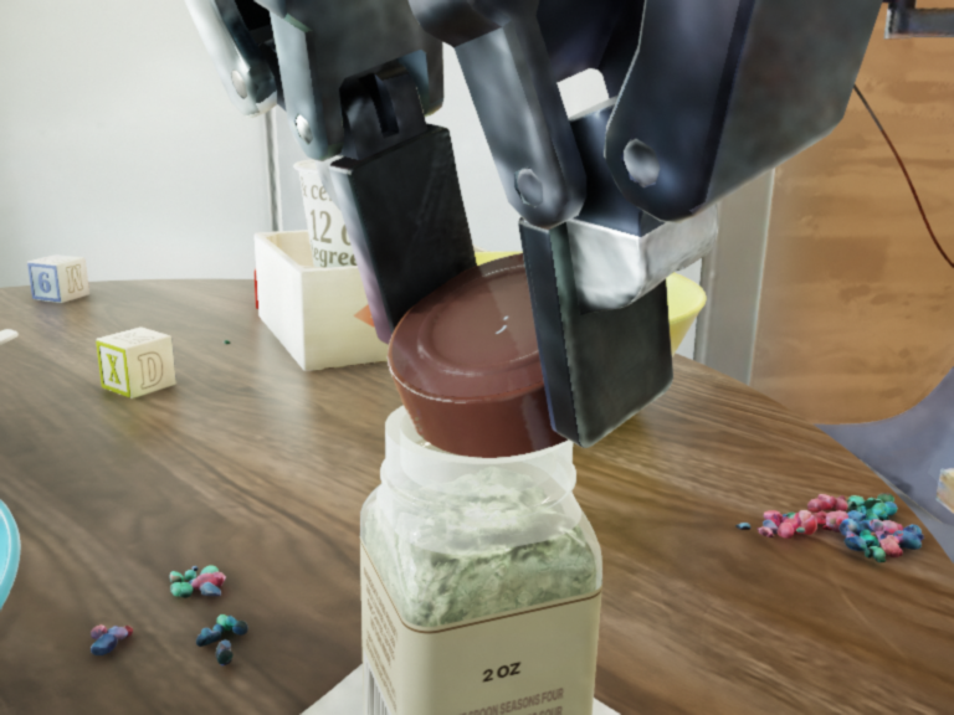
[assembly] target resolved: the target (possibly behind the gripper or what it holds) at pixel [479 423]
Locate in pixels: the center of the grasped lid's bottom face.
(524, 371)
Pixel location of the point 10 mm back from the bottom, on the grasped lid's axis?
(509, 327)
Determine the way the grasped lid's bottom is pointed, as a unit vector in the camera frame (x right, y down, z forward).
[0.28, 0.78, 0.55]
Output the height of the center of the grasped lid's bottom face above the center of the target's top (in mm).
15.7
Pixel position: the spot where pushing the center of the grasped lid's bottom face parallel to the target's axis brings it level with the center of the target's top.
(521, 451)
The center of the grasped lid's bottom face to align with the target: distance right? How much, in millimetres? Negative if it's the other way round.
-8.2
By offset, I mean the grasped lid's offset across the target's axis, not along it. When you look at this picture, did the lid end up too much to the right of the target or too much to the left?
right
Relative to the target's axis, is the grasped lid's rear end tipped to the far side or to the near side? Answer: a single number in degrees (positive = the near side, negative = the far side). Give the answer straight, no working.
18
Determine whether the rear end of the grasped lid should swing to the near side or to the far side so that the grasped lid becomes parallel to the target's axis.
Far side
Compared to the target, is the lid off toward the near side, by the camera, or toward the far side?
Toward the near side, 12.7 mm.
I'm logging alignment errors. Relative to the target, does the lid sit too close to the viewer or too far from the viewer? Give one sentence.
It sits too close to the viewer.
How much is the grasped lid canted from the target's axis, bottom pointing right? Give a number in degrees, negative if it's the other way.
17
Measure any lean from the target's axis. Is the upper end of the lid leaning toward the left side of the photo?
Yes
